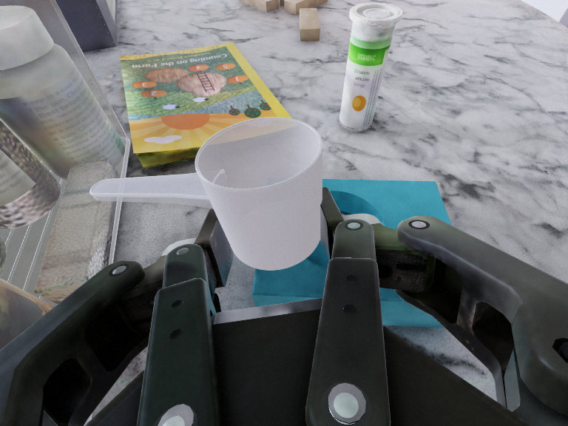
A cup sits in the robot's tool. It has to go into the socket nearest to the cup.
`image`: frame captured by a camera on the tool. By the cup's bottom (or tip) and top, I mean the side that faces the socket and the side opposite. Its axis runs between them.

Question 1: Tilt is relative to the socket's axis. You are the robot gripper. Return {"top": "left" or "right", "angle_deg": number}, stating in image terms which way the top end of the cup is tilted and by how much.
{"top": "left", "angle_deg": 6}
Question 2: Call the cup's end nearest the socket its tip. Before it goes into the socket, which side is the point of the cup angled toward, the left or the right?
It's angled toward the right.
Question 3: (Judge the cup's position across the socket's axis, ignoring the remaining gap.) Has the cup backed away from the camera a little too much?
No
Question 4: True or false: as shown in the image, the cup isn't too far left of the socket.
False
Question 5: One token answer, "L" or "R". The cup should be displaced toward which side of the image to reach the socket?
R
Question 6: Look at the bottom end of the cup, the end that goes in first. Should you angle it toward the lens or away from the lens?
away
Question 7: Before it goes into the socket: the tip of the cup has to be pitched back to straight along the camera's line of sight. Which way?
Away from the lens
